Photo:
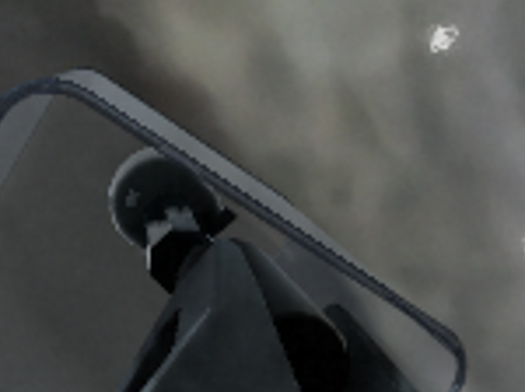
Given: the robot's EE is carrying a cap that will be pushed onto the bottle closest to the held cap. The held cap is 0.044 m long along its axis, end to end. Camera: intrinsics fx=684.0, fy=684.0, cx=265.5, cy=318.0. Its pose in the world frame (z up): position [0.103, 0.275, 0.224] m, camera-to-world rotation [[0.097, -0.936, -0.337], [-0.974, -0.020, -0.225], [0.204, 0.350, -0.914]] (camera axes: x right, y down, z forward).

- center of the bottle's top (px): (184, 262)
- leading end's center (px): (226, 288)
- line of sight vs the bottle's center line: 17°
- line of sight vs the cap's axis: 20°
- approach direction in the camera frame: [-0.20, -0.35, 0.91]
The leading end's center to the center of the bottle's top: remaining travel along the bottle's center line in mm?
Unclear at this size: roughly 17 to 33 mm. A closer look would settle it.
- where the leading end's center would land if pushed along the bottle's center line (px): (213, 261)
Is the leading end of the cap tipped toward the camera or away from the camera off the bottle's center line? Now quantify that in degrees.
Hard to tell from this view: probably between 18° toward and 13° away. I'd look again from closer, or from another side.
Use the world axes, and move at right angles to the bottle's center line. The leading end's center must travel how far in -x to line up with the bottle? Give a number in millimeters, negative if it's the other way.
0
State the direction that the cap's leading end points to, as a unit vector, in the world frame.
[-0.04, 0.05, -1.00]
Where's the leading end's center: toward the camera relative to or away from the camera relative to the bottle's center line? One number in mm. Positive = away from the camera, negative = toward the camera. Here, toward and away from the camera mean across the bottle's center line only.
2
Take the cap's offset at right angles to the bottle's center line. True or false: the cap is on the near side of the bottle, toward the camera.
False
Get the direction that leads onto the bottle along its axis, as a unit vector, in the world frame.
[0.00, 0.00, -1.00]
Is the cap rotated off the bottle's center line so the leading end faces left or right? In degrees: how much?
Unclear from this view: somewhere between 15° left and 16° right. A closer look or another angle would help.
